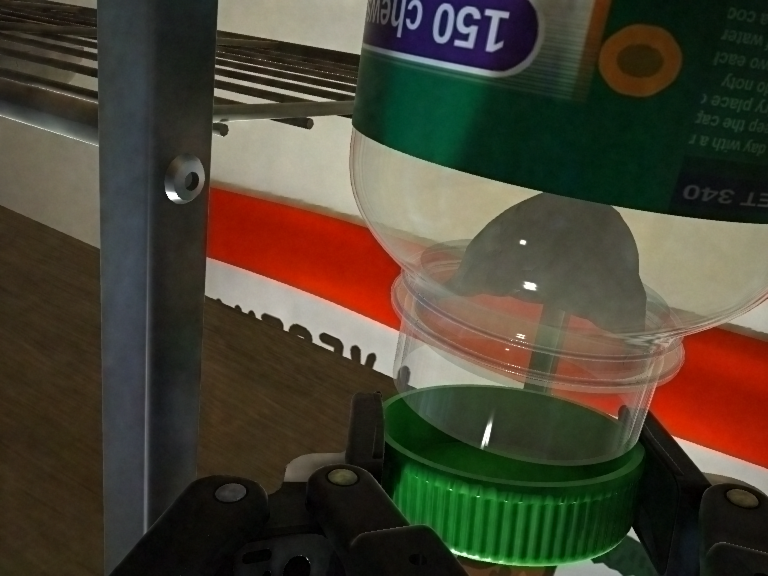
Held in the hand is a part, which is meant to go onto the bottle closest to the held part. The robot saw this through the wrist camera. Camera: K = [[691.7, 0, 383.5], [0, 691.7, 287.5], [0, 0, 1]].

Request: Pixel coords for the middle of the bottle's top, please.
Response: (513, 391)
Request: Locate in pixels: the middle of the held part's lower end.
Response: (504, 426)
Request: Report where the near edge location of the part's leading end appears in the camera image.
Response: (487, 482)
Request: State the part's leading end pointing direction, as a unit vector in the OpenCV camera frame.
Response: [0.06, -0.98, -0.18]
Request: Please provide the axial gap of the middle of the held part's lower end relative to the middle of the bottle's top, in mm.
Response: 14 mm
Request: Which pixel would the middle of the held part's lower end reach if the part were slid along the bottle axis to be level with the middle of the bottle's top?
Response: (518, 371)
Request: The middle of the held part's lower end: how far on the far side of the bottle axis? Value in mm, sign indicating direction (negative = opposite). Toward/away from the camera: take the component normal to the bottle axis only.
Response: 9
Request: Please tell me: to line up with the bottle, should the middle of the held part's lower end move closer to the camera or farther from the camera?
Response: Closer
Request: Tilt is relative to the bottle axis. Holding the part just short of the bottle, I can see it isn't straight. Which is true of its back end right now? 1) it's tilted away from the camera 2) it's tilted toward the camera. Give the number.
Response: 2
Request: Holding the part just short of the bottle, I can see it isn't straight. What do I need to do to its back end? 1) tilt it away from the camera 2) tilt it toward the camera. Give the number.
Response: 1
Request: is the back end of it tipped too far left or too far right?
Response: right
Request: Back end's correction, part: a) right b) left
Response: b
